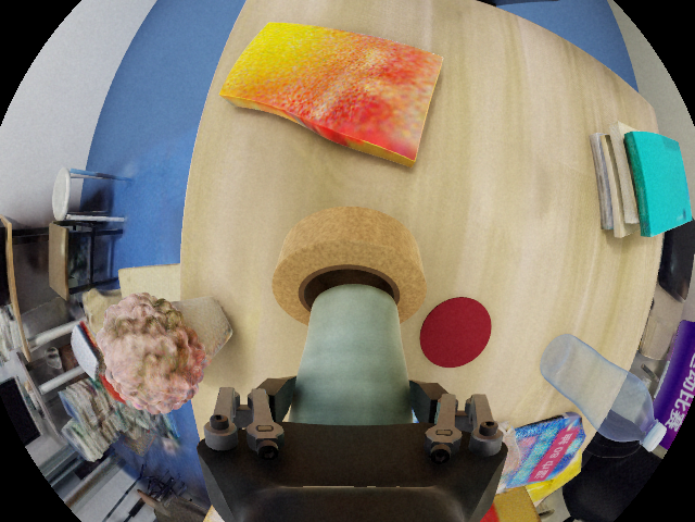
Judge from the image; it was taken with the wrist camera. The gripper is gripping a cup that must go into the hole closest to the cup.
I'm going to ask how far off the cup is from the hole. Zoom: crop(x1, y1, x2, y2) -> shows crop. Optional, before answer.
crop(250, 200, 510, 460)
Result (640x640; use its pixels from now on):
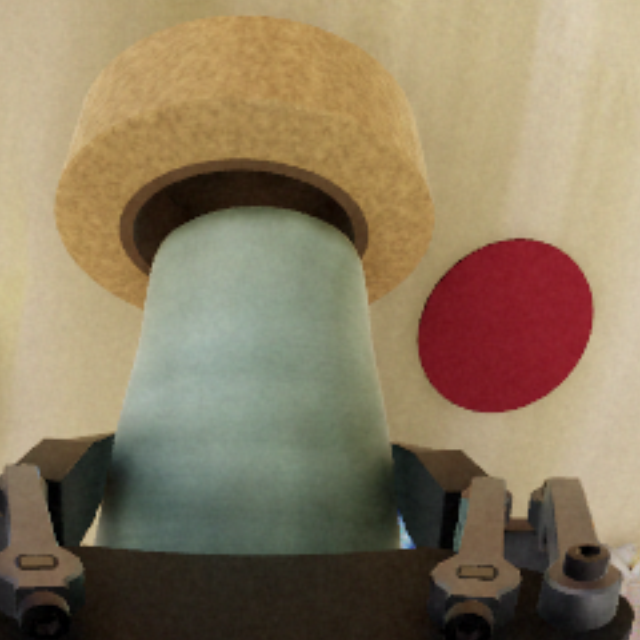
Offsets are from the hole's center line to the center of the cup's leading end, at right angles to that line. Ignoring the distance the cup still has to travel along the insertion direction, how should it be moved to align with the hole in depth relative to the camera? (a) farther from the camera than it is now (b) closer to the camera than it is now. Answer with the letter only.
b
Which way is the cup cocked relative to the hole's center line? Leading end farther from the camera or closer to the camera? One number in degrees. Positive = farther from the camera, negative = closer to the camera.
-0.6
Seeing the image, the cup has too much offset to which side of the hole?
The right
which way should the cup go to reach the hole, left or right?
left
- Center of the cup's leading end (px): (257, 263)
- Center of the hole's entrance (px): (243, 243)
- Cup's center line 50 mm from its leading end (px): (253, 410)
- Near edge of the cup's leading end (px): (260, 202)
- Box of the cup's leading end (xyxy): [160, 203, 354, 309]
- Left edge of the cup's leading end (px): (160, 259)
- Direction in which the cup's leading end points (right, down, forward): [0.04, -0.73, 0.69]
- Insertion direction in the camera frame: [0.04, -0.72, 0.69]
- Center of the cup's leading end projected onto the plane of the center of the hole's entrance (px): (257, 256)
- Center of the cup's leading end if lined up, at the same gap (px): (242, 250)
